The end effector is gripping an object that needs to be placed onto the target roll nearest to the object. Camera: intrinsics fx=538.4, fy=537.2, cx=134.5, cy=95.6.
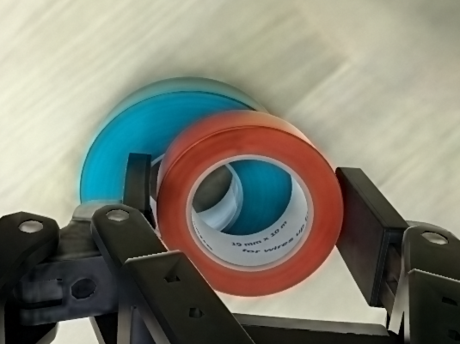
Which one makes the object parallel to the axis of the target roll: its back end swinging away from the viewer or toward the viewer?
away

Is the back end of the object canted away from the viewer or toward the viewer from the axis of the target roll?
toward

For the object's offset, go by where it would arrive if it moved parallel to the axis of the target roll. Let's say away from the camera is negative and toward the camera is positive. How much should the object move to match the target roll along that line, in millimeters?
-2 mm

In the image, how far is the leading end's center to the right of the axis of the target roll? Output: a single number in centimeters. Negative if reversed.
+1.6

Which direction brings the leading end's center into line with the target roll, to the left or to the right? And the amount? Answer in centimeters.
left, 1.6 cm
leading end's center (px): (239, 187)
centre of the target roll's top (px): (189, 197)
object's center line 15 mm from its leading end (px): (246, 206)
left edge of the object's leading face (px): (158, 199)
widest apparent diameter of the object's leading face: 167 px
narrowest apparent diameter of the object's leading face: 153 px
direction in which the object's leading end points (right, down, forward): [0.06, -0.21, 0.98]
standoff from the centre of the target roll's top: 0.2 cm
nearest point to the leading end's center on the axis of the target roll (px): (189, 200)
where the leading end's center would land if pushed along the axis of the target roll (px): (238, 185)
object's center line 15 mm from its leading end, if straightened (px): (245, 209)
